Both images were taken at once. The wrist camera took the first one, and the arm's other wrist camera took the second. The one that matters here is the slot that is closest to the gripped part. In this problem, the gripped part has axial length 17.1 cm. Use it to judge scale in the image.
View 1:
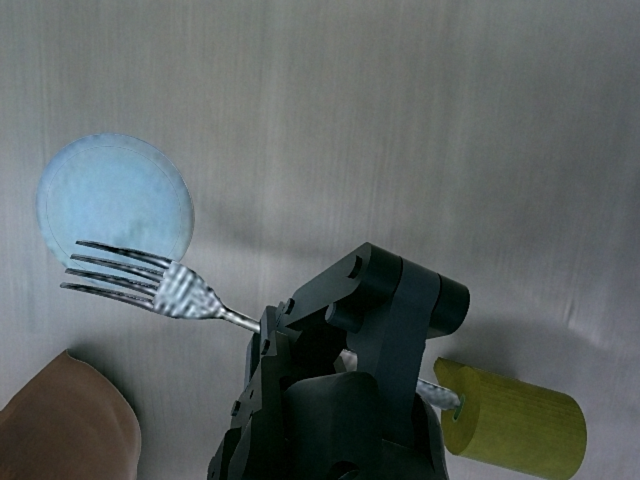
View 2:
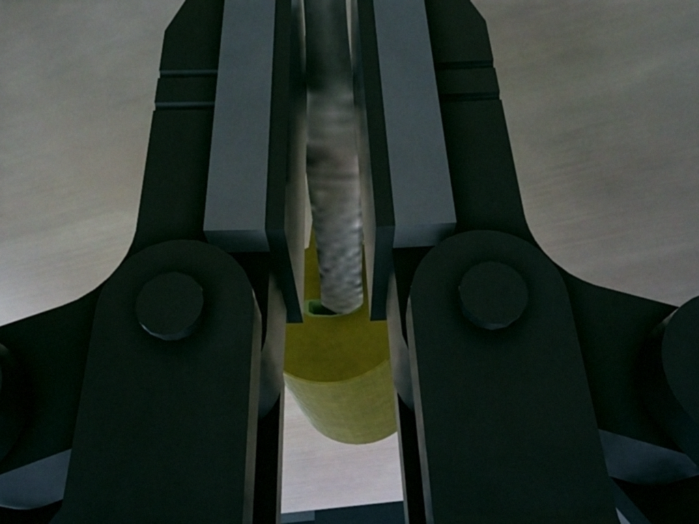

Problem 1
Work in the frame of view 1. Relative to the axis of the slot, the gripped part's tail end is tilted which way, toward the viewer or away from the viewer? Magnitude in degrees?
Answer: 7° toward

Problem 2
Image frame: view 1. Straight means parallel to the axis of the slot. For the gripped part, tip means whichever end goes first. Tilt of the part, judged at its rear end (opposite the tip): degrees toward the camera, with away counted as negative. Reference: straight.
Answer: 7°

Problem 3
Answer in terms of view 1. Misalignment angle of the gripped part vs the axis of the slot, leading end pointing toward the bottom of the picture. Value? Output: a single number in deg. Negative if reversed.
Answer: 5

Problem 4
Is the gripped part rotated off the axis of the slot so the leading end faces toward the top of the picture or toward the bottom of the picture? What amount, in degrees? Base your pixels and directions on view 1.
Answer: 5° down

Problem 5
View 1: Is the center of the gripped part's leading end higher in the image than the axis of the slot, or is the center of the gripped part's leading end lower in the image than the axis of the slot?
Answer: higher

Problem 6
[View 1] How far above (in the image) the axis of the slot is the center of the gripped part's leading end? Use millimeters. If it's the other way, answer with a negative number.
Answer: 1.6

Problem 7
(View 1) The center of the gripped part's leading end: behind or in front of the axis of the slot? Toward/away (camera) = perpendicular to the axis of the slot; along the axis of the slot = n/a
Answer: in front

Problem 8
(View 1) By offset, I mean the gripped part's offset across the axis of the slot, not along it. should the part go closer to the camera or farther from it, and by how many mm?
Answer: farther from the camera, 3.5 mm
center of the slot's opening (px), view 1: x=459, y=408
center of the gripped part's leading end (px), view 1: x=458, y=404
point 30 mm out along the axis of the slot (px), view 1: x=397, y=391
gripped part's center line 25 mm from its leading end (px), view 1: x=410, y=385
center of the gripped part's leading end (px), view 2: x=342, y=310
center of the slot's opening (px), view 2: x=331, y=307
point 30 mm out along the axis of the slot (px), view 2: x=306, y=239
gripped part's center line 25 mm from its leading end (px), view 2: x=340, y=262
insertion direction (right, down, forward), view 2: [0.15, 0.52, 0.84]
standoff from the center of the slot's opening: 2.3 mm
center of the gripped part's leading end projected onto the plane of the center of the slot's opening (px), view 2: x=344, y=315
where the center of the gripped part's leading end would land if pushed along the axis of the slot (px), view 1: x=463, y=406

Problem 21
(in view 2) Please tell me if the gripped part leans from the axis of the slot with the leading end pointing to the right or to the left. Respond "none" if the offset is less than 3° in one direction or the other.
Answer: left
